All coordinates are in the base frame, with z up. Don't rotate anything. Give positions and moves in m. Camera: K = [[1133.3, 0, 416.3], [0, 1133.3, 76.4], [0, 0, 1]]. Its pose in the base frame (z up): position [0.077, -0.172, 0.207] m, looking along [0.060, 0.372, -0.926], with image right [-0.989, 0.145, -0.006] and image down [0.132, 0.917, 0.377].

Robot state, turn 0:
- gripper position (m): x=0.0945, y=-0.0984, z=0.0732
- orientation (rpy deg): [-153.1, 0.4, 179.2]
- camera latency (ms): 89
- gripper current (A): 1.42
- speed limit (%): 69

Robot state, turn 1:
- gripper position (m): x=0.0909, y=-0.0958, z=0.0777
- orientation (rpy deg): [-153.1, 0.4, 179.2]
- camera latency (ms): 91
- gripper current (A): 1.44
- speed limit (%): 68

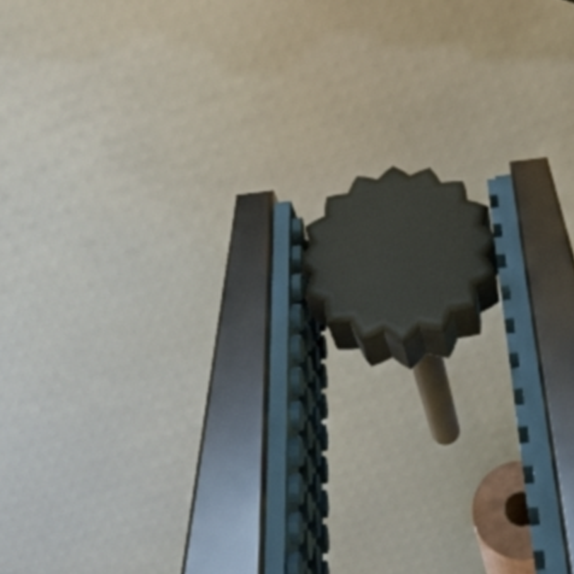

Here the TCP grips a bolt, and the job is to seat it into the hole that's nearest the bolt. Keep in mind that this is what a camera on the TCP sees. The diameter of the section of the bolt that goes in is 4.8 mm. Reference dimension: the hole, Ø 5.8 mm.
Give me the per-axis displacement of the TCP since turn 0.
x=-0.0036, y=0.0026, z=0.0045
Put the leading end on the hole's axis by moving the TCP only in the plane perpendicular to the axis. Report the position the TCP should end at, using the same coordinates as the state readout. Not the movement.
x=0.0806, y=-0.0937, z=0.0819
